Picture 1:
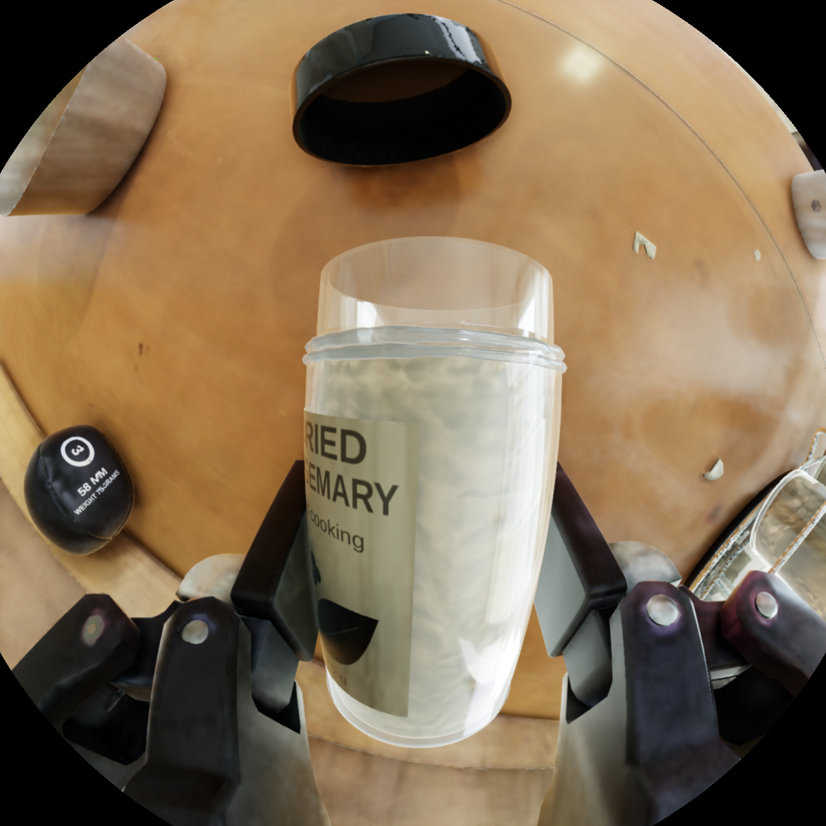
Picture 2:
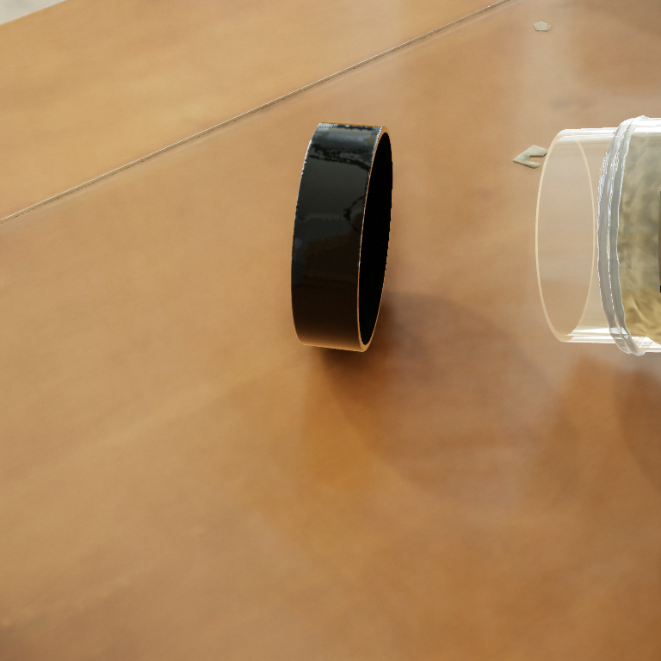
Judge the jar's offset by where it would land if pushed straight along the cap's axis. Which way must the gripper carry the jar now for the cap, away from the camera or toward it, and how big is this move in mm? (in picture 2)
Away from the camera, 3 mm.
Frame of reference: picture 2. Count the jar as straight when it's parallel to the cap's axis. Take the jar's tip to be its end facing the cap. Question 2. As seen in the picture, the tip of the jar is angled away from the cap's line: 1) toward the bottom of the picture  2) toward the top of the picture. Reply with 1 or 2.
1
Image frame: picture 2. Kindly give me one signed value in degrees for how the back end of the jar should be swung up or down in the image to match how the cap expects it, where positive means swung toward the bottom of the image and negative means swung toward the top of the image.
+5.3°
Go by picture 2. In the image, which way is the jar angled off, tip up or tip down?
Tip down
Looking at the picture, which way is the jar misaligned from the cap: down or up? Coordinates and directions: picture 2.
Up
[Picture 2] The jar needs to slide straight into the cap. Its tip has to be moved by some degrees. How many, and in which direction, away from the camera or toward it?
16.9 degrees, toward the camera.
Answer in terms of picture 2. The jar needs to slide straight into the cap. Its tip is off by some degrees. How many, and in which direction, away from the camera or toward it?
16.9 degrees, away from the camera.
